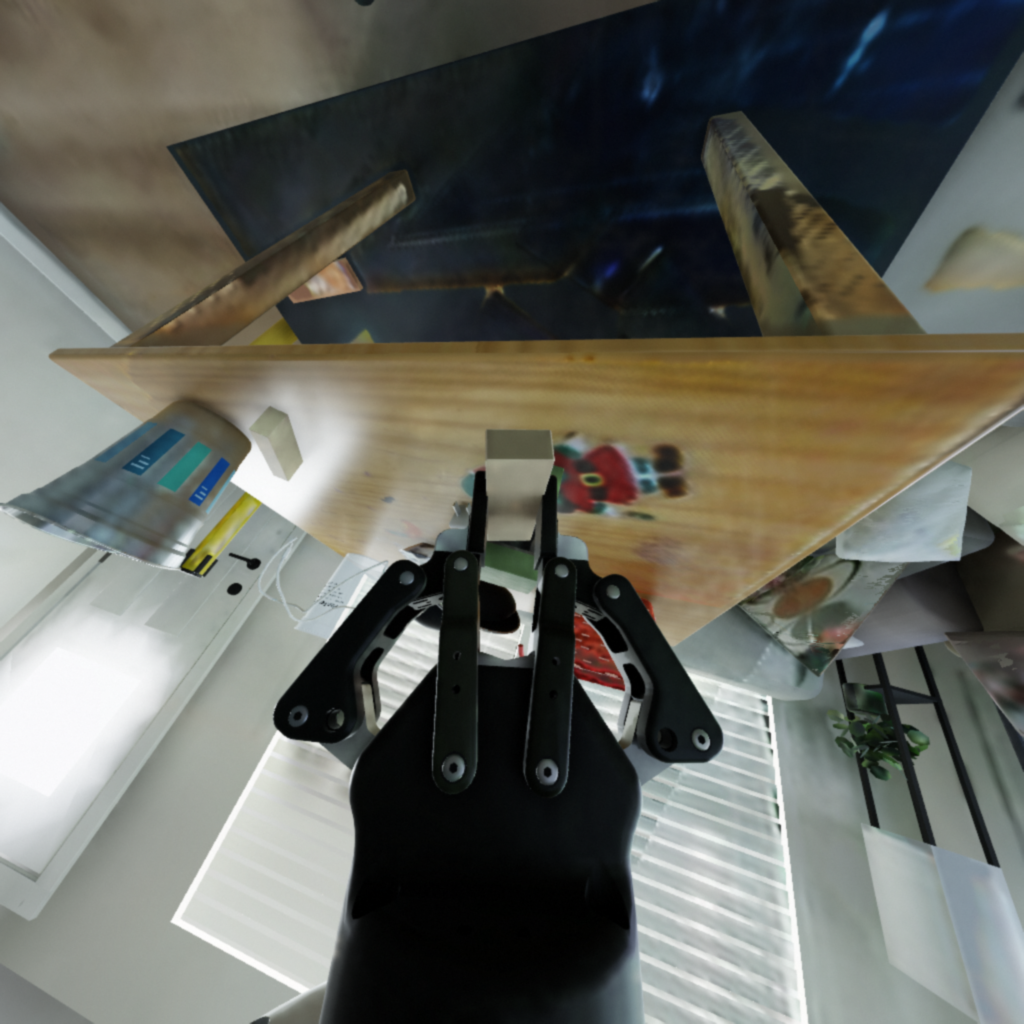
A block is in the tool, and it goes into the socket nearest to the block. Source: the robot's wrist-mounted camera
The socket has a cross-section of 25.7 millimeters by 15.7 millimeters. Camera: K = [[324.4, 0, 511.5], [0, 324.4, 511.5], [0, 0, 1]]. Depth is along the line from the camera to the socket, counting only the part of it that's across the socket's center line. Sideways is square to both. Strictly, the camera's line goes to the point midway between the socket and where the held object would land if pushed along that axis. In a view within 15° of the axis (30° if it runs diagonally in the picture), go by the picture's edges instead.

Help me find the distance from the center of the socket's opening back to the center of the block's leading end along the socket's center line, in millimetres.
9.5

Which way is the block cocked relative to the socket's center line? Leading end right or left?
Right

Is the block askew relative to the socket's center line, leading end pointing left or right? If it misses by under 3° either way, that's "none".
Right

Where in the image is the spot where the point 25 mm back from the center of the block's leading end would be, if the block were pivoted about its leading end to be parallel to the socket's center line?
(516, 509)

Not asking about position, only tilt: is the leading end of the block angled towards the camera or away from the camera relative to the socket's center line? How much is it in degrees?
2° away

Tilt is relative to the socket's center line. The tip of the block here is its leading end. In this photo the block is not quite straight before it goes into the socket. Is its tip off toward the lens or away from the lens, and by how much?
Away from the lens, 2°

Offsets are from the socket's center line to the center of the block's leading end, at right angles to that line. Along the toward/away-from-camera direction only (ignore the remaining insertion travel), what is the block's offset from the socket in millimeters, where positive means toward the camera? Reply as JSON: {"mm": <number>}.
{"mm": 3.5}

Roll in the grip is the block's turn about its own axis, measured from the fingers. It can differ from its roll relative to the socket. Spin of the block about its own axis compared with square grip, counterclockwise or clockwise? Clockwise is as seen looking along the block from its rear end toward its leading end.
Counterclockwise

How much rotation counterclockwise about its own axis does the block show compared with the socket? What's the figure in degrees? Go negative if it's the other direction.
17

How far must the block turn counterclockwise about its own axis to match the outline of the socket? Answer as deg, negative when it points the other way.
-17

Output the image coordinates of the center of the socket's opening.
(516, 534)

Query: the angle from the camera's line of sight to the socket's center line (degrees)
25

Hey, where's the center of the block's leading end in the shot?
(508, 529)

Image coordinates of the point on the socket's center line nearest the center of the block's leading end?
(519, 527)

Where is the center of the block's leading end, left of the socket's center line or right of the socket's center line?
Left

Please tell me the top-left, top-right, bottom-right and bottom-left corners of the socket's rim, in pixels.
(499, 516), (539, 529), (534, 552), (491, 539)
